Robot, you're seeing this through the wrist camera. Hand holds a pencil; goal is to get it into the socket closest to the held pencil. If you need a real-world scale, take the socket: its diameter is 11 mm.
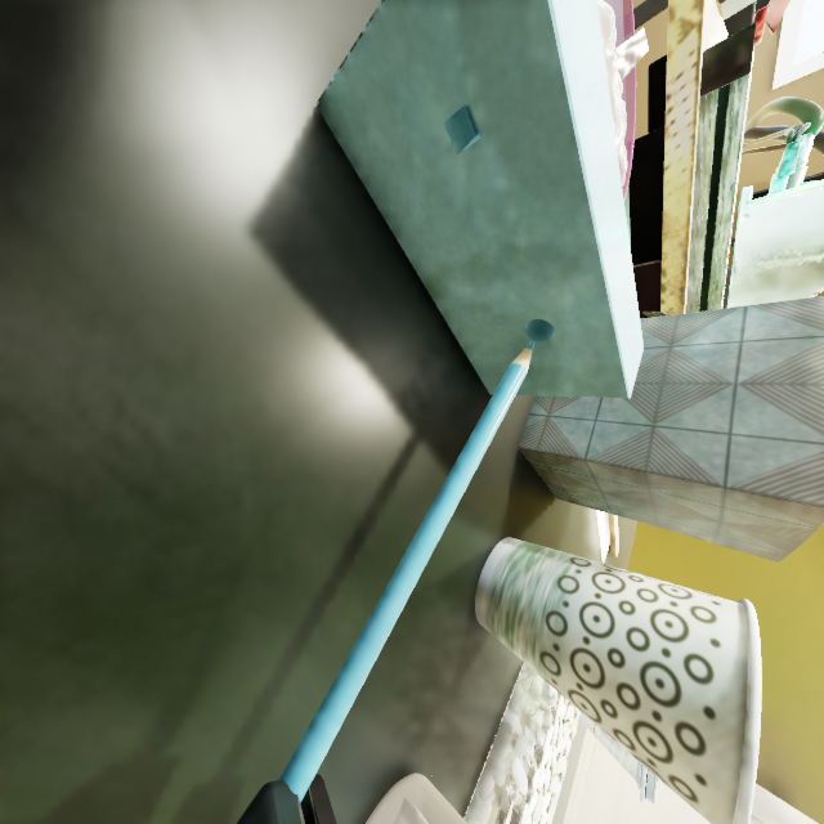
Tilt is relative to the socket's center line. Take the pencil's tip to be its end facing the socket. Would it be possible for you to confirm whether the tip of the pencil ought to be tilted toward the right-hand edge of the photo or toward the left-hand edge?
It ought to be tilted toward the left-hand edge.
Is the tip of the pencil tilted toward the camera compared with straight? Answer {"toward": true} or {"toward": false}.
{"toward": true}
